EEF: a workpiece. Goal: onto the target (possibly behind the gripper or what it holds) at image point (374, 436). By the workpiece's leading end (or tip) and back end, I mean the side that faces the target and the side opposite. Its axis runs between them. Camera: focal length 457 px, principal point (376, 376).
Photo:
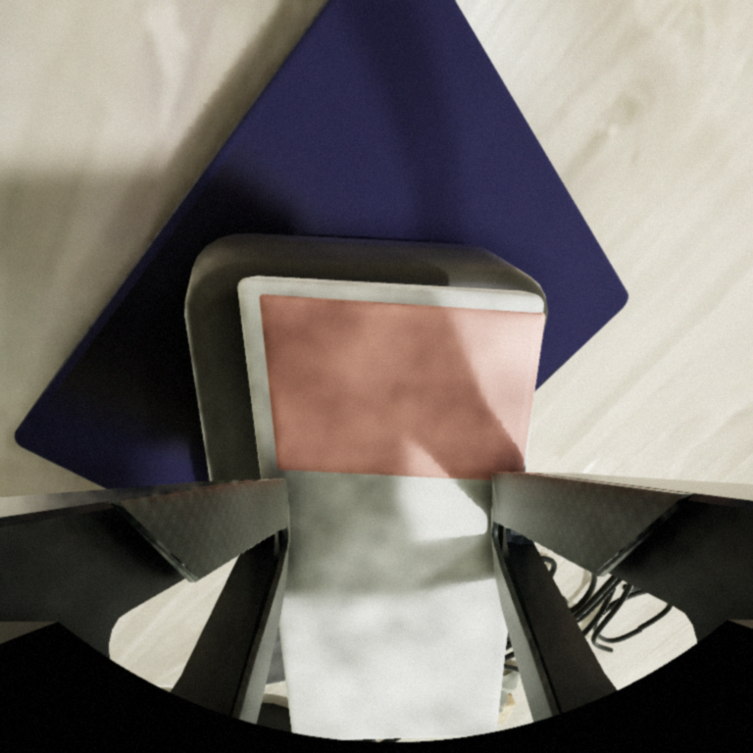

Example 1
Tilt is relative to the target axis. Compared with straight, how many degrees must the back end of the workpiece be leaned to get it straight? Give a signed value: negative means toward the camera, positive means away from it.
+20°
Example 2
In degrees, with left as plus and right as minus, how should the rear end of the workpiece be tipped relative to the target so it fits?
-9°
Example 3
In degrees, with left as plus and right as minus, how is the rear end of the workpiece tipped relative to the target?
+9°
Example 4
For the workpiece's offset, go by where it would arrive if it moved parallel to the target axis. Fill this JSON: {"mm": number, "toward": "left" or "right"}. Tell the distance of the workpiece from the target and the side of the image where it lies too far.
{"mm": 0.8, "toward": "left"}
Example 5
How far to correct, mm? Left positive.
-0.8 mm
